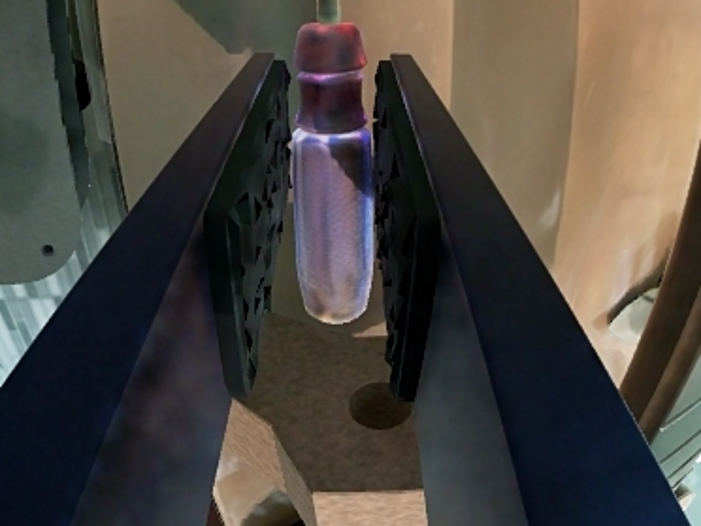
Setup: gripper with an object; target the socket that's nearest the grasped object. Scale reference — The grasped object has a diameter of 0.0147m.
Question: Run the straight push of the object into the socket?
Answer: Not yet. Tilt the object's rear end 6.8° toward the viewer, pivoting on its leading end. Shift the object 0.009 m to the right and 0.001 m away from the viewer. Then push it straight in.

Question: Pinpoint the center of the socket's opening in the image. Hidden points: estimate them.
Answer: (380, 405)

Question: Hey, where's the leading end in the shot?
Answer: (336, 309)

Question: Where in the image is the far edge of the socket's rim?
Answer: (379, 381)

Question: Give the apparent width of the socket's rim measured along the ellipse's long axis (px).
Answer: 64

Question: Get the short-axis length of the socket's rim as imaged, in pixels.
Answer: 47

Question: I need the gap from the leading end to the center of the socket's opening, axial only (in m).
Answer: 0.034

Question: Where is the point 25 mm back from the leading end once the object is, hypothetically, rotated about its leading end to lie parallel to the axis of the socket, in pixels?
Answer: (329, 205)

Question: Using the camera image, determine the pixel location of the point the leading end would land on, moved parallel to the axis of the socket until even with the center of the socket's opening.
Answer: (342, 408)

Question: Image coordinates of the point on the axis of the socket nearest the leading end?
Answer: (381, 305)

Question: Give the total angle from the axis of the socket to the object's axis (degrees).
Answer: 7.0
